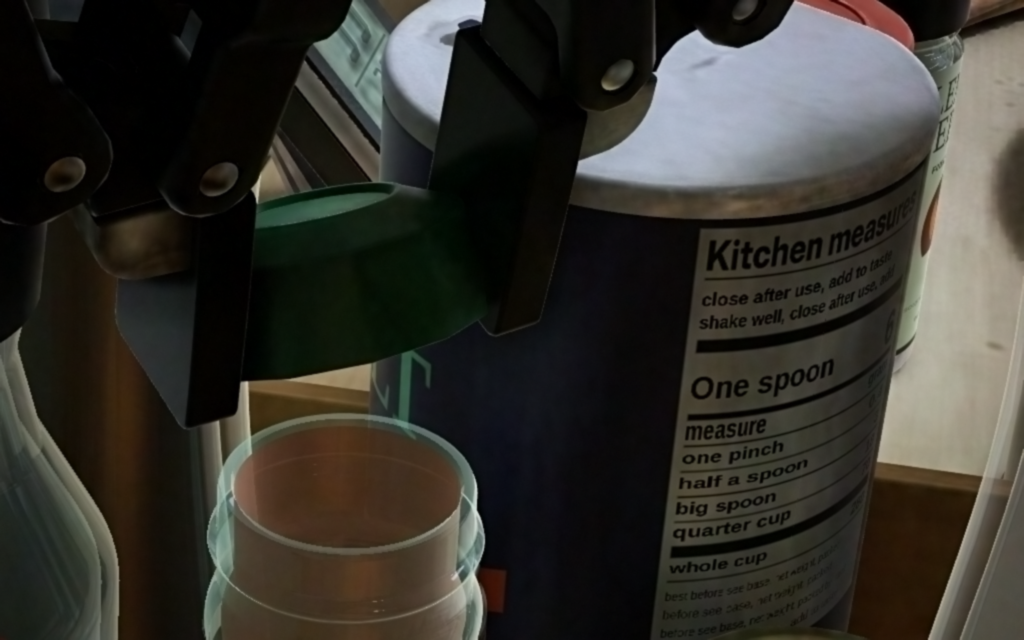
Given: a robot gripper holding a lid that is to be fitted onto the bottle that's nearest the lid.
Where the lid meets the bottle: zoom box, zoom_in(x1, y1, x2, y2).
zoom_in(60, 150, 550, 640)
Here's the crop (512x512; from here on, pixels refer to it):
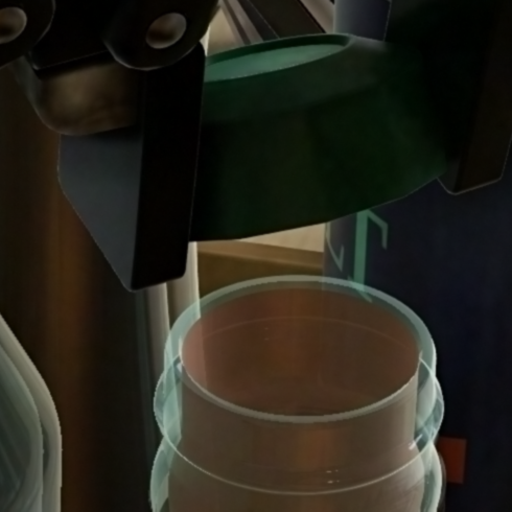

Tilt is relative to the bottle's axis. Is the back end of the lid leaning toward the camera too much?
No

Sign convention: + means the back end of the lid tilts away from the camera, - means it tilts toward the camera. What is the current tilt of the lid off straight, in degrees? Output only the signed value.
+17

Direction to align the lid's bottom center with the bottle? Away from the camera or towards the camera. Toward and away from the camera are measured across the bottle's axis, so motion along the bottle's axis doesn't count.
towards

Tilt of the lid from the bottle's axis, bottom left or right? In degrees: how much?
13 degrees right

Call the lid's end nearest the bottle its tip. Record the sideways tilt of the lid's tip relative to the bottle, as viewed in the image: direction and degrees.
Right, 13°
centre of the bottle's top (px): (301, 344)
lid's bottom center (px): (288, 193)
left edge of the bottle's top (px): (163, 341)
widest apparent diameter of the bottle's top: 272 px
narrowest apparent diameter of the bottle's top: 150 px
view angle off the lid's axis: 78 degrees
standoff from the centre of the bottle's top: 21.2 mm
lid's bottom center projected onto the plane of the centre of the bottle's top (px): (284, 335)
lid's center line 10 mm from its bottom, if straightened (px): (290, 123)
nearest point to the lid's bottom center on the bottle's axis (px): (305, 202)
